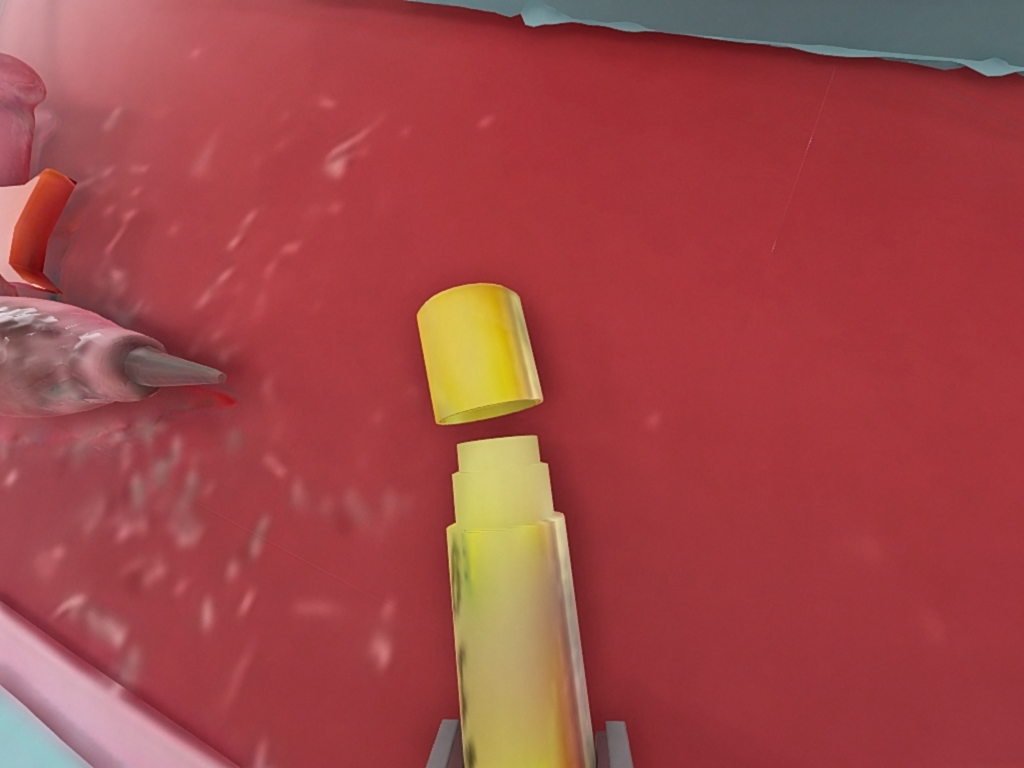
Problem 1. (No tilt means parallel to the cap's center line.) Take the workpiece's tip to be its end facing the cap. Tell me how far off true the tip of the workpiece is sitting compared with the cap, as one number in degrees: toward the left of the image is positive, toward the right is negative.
-6°
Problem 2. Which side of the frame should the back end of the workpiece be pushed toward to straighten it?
Right
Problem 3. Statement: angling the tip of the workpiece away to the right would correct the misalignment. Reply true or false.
false
